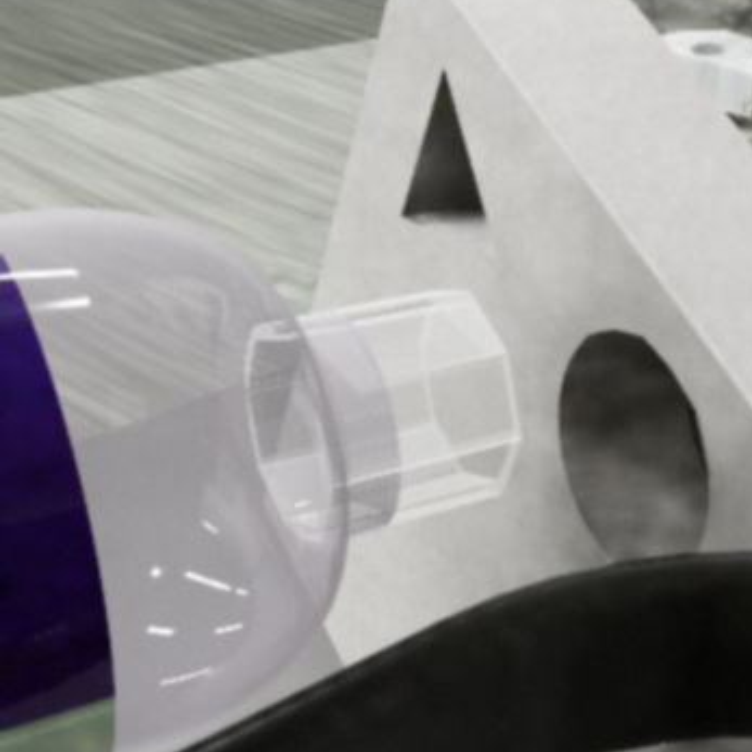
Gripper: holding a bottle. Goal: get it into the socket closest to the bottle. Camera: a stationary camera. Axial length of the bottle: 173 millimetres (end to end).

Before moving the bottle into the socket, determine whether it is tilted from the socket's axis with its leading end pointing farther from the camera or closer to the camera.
closer

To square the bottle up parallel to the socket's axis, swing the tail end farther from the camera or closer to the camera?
closer

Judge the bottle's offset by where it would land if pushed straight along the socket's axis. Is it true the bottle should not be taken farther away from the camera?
Yes

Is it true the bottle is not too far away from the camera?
No

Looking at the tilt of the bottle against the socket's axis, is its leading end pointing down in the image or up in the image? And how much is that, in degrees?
1 degree up
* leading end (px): (467, 390)
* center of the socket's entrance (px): (629, 454)
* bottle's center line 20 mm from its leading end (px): (272, 436)
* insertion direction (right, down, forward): [0.79, -0.17, 0.59]
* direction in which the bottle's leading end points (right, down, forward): [0.81, -0.19, 0.55]

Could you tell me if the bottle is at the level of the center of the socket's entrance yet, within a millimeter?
no
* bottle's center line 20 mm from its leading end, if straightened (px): (275, 431)
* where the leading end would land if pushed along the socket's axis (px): (579, 366)
